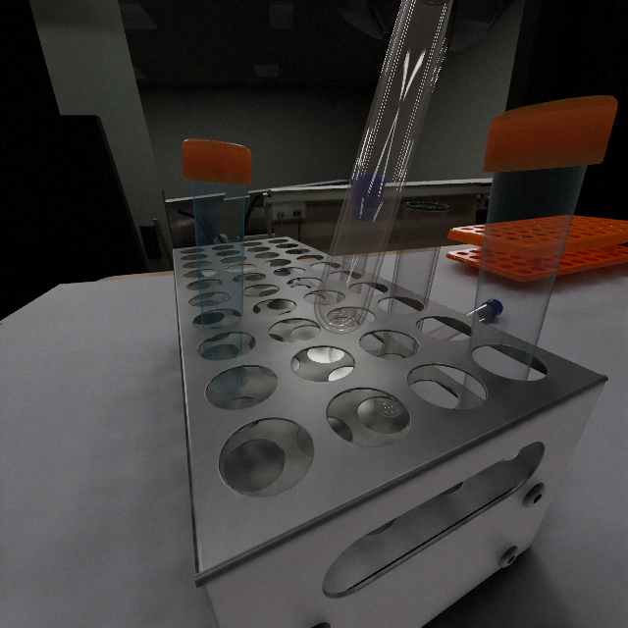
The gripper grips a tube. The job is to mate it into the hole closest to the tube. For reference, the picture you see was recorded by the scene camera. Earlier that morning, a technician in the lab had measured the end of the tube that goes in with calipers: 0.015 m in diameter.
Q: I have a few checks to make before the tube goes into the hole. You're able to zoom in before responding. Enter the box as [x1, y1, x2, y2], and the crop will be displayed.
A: [140, 150, 460, 470]
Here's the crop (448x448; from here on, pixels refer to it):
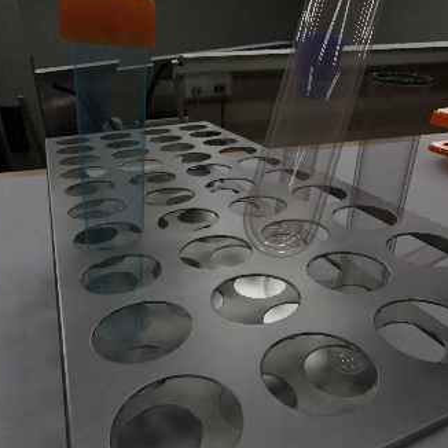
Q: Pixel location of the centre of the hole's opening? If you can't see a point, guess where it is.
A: (255, 296)
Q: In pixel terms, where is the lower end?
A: (269, 256)
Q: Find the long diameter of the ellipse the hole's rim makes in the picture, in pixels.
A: 88 px
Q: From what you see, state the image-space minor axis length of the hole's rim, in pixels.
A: 50 px
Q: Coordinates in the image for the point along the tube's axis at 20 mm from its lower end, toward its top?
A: (298, 159)
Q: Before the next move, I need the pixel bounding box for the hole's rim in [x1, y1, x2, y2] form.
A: [211, 274, 299, 324]
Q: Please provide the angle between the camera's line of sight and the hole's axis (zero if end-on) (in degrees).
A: 55°
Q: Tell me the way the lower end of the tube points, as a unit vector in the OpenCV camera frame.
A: [-0.28, 0.96, 0.04]
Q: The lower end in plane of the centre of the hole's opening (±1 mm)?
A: No
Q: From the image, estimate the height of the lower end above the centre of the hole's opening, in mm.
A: 9 mm
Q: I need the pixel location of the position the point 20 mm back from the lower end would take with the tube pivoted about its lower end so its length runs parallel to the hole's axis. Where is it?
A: (269, 158)
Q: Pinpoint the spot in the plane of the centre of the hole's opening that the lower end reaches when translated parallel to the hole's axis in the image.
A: (270, 294)
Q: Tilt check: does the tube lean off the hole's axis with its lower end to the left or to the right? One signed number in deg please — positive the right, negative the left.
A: -17
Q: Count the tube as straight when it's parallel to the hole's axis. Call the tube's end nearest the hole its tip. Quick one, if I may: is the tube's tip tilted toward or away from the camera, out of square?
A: Toward
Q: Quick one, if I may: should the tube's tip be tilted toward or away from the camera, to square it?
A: Away
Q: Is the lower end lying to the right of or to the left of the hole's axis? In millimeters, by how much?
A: Right, 3 mm
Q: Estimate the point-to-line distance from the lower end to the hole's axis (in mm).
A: 3 mm
